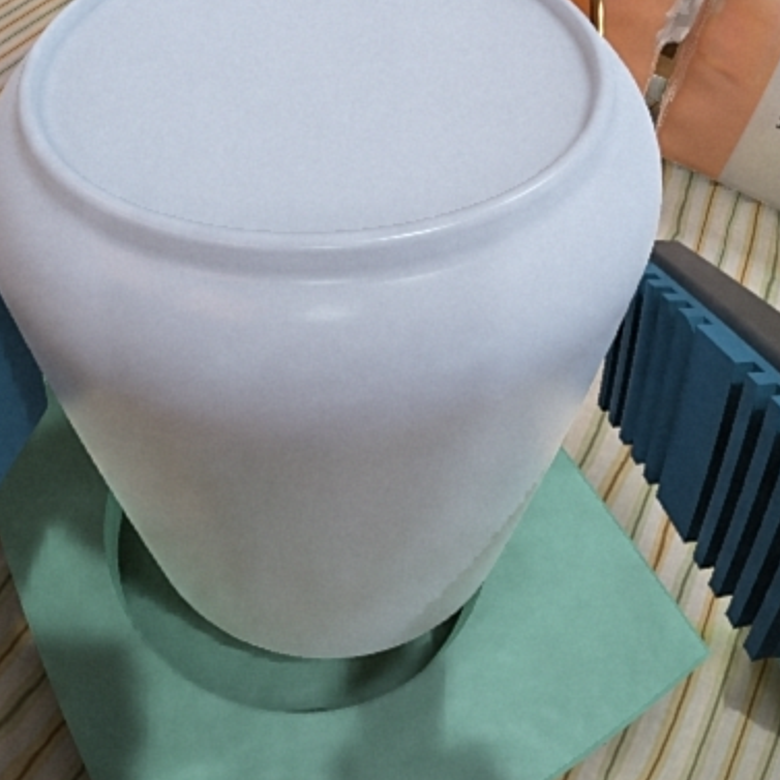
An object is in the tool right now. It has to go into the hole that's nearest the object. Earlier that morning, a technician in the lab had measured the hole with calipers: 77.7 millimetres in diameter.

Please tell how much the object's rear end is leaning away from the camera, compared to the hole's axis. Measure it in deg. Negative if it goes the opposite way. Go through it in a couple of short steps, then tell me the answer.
If it were straight, the object would be seen about 24° from end-on
It's seen about 25° from end-on
Its rear end leans 25 - 24 = 1° away from the camera, so its bottom points toward the camera
Answer: 1
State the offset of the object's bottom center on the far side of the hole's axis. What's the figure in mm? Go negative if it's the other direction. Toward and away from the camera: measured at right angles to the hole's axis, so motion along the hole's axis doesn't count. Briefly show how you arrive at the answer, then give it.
Bottom at [327, 474], hole at [298, 519]
Gap along the axis ≈ 3.7 mm
Pushed straight in, it lands at [325, 481]
Its miss has a component of 41.3 px away from the camera
Scale that way ≈ 4.53 px/mm
Offset = 41.3 / 4.53 = 9.1 mm
Answer: 9.1
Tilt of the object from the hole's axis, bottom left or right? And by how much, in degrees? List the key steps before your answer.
Bottom at [327, 474]
50 mm back along its center line: [322, 325]
If it were straight, that would be at [351, 329]
The difference has a component of 28.8 px left
At about 7.04 px/mm, that's 28.8 / 7.04 = 4.1 mm
Its rear end leans asin(4.1 / 50) = 5° that way, so its bottom points right
Answer: Right, 5°
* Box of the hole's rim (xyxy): [105, 357, 488, 713]
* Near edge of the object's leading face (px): [302, 658]
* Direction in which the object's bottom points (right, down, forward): [0.03, 0.65, 0.76]
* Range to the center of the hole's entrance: 14.6 cm
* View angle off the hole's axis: 21°
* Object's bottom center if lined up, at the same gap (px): [299, 512]
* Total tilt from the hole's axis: 5°
